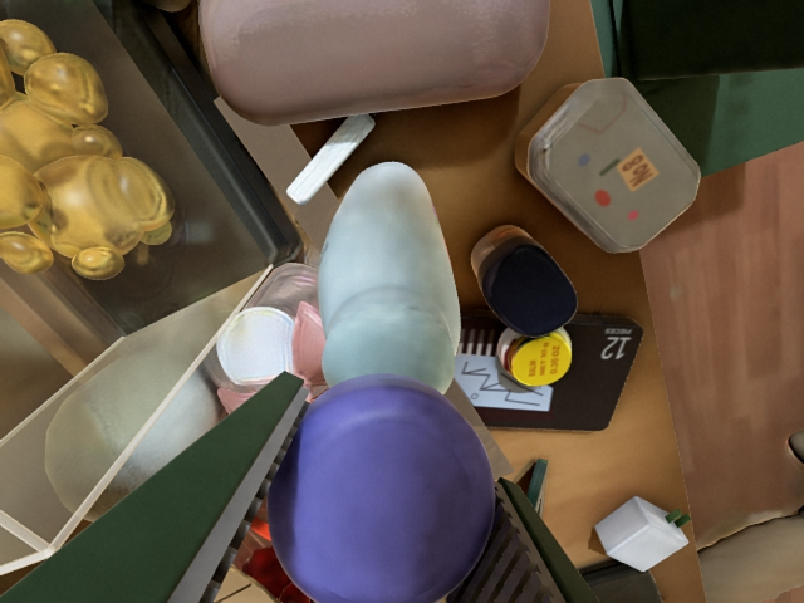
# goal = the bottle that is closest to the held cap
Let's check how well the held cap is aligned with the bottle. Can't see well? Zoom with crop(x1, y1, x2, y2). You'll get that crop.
crop(130, 133, 600, 603)
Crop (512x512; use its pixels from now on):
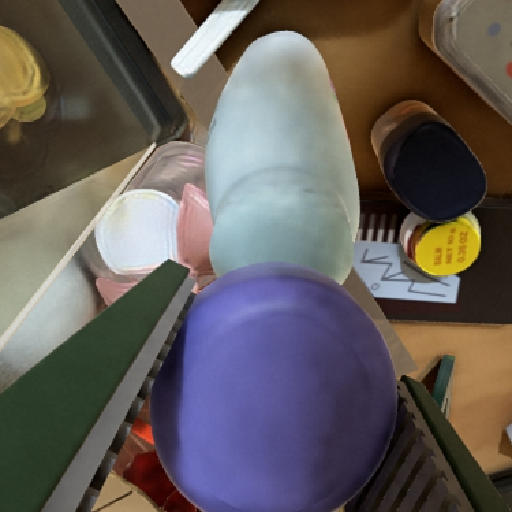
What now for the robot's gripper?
Swing the held cap's tail end 4 degrees left and 27 degrees to the far side, pivoting on its leading end. Move the held cap 0.8 mm right and 3.4 mm to the near side. Then slide it straight on.
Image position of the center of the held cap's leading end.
(273, 368)
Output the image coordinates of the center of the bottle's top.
(281, 255)
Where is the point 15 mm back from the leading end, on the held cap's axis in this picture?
(277, 407)
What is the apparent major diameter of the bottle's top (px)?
145 px
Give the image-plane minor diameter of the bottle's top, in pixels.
119 px
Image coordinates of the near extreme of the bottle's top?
(284, 190)
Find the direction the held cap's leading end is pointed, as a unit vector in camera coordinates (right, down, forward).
[-0.10, 0.00, 0.99]
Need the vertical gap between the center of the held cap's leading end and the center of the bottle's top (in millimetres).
32.6 mm
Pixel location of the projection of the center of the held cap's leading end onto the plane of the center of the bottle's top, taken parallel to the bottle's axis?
(278, 265)
